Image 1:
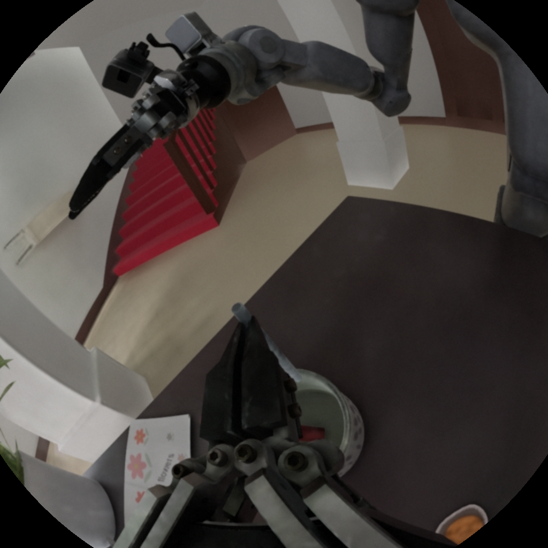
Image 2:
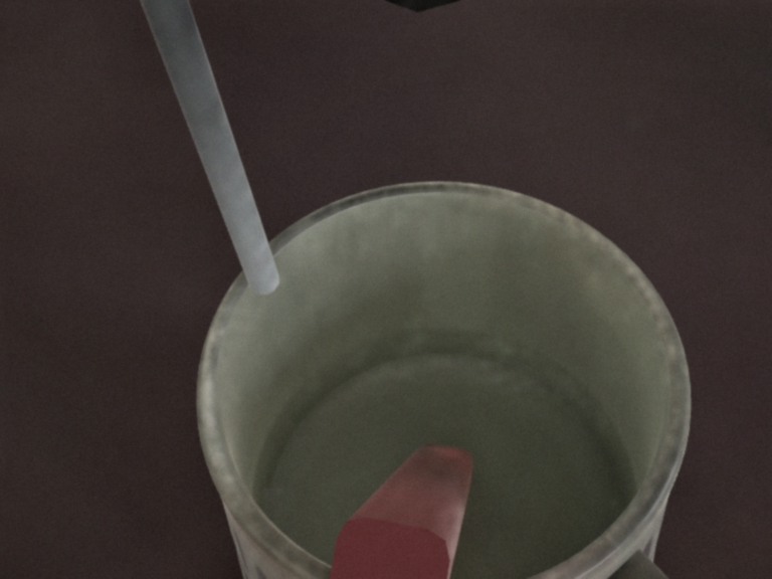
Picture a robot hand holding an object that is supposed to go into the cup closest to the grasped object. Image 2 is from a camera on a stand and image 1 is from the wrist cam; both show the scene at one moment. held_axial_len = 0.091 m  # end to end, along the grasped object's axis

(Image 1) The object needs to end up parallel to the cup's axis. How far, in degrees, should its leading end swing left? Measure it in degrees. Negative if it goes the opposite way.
1
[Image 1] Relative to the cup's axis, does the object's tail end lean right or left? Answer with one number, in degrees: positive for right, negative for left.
-1
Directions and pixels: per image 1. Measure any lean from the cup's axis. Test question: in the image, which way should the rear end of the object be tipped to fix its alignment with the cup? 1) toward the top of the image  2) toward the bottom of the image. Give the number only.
2
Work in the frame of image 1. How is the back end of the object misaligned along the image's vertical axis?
Tilted up
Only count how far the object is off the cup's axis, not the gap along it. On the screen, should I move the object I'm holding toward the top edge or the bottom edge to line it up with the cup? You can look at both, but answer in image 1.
bottom
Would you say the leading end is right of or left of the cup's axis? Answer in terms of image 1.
Right
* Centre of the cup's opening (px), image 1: (282, 427)
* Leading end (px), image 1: (298, 378)
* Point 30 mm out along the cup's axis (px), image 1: (265, 421)
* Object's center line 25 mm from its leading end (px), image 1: (287, 365)
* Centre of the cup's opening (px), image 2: (439, 361)
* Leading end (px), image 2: (265, 283)
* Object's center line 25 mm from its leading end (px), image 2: (237, 206)
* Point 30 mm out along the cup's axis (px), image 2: (438, 273)
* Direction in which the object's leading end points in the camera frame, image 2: [0.09, 0.56, 0.82]
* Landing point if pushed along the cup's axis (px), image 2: (268, 295)
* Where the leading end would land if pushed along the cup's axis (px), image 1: (300, 380)
